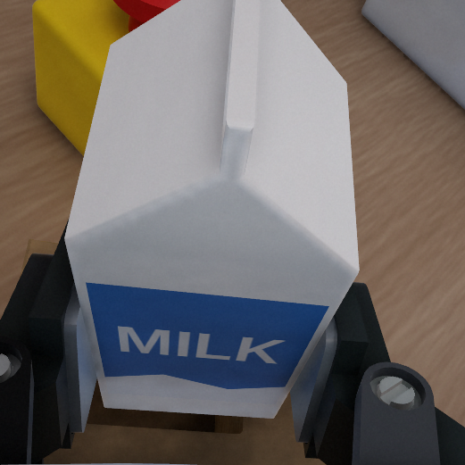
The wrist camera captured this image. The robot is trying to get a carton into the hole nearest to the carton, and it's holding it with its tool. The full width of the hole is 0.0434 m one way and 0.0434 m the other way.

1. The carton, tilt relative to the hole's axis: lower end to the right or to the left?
Right
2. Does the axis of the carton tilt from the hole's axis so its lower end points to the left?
No
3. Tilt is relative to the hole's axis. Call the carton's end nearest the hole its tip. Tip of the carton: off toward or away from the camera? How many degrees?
Away, 3°
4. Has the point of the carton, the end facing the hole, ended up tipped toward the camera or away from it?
Away from it
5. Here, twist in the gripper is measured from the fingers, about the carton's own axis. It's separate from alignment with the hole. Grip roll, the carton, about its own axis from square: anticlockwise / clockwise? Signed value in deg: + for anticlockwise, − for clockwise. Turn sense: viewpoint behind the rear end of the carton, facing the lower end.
-1
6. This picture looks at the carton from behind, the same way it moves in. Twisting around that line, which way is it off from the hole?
Clockwise.
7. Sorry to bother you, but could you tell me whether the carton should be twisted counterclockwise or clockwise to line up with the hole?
Counterclockwise
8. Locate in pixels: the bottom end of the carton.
(197, 337)
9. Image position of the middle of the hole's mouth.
(168, 352)
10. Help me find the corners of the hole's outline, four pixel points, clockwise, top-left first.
(98, 275), (244, 295), (242, 434), (74, 422)
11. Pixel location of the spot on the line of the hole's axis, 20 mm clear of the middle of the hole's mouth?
(179, 320)
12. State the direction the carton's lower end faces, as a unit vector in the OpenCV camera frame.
[-0.19, 0.49, 0.85]
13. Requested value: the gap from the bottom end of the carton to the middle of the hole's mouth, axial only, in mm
12.5
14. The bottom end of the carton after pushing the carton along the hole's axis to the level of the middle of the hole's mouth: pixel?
(189, 355)
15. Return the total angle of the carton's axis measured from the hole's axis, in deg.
7
